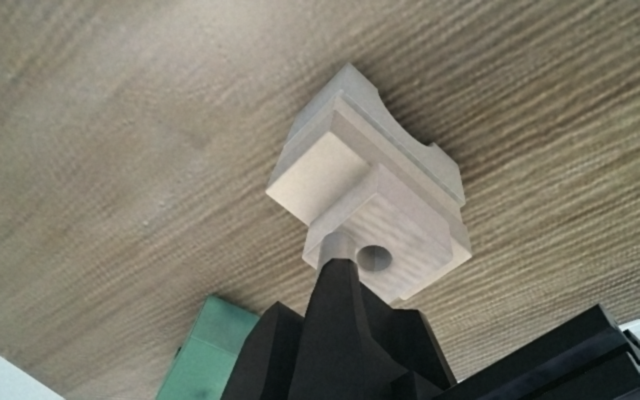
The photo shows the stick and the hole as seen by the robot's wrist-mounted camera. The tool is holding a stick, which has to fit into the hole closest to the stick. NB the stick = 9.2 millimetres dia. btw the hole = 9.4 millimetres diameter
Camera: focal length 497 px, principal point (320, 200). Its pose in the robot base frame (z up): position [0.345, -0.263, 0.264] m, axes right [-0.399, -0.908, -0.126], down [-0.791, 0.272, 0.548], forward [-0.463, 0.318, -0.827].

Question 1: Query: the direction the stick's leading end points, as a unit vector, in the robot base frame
[-0.03, 0.05, -1.00]
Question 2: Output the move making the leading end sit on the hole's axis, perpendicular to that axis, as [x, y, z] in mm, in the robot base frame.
[-9.2, -6.5, 0.0]
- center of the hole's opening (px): (374, 260)
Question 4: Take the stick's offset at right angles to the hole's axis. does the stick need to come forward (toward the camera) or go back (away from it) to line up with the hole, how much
back, 5.4 mm
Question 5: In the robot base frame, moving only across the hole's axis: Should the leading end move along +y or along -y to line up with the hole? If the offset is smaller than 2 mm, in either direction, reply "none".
-y
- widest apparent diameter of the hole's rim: 36 px
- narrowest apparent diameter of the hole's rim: 27 px
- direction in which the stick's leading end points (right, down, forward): [0.09, -0.51, 0.86]
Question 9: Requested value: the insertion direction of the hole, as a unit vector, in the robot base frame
[0.00, 0.00, -1.00]
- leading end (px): (338, 245)
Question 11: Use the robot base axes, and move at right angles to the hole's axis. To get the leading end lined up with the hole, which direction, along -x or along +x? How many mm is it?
-x, 9.2 mm
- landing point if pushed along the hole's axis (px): (338, 240)
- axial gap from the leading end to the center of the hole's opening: 2.0 mm
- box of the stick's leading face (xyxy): [320, 230, 355, 259]
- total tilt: 4°
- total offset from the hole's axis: 11.2 mm
